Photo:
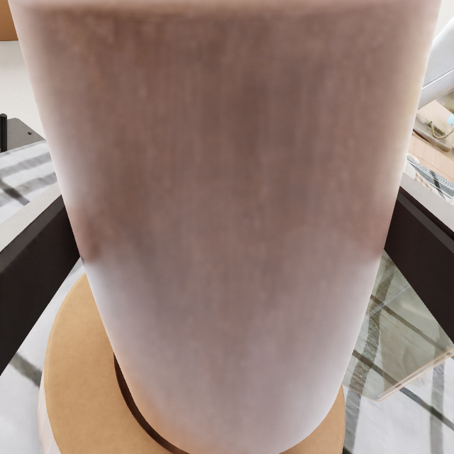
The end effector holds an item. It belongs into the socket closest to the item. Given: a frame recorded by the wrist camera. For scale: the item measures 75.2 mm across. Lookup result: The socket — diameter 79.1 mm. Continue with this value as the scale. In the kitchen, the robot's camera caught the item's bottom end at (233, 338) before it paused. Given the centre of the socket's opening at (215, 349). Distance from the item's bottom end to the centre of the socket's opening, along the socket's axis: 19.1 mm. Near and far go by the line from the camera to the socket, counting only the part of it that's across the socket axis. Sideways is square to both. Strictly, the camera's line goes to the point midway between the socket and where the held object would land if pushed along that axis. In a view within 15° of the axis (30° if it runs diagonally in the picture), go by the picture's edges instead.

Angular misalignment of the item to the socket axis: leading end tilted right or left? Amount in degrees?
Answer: 20.0° right
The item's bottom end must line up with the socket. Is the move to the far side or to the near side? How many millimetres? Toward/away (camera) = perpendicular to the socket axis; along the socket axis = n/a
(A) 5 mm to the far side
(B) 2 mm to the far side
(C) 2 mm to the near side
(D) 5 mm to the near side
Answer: A
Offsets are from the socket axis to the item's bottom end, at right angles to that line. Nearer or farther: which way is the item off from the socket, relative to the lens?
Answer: Nearer
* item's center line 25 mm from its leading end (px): (232, 296)
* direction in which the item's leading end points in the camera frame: [0.02, 0.73, 0.68]
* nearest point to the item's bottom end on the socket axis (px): (235, 326)
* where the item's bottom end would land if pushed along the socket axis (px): (213, 361)
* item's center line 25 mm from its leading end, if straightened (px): (266, 300)
